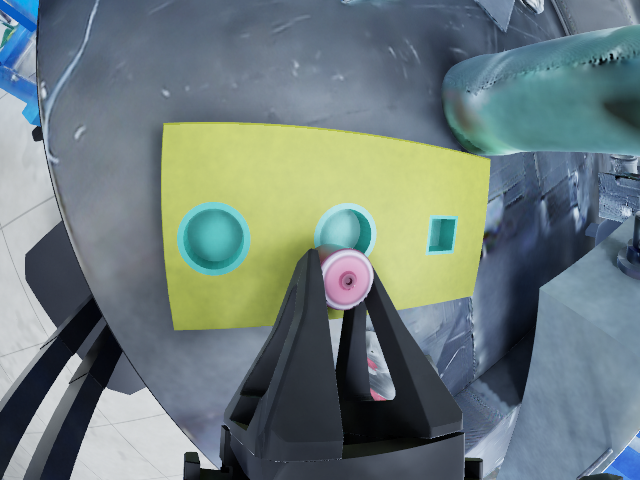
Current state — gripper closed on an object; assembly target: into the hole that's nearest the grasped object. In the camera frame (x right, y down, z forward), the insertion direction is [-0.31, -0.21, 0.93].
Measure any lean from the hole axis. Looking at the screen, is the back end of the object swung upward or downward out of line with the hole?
upward
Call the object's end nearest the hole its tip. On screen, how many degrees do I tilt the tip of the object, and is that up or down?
7°, up
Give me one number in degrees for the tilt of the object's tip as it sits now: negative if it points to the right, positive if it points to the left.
+2°
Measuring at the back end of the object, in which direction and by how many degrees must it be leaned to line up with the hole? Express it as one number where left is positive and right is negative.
+2°
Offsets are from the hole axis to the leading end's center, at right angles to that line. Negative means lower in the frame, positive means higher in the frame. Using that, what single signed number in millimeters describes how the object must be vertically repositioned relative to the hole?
+14.4 mm
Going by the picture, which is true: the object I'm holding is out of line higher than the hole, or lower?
lower
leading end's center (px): (328, 271)
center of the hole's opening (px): (346, 236)
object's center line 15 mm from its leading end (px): (342, 278)
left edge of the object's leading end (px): (302, 274)
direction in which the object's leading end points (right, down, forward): [-0.34, -0.09, 0.93]
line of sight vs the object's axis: 25°
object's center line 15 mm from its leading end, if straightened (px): (341, 282)
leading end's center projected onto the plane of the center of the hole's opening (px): (325, 268)
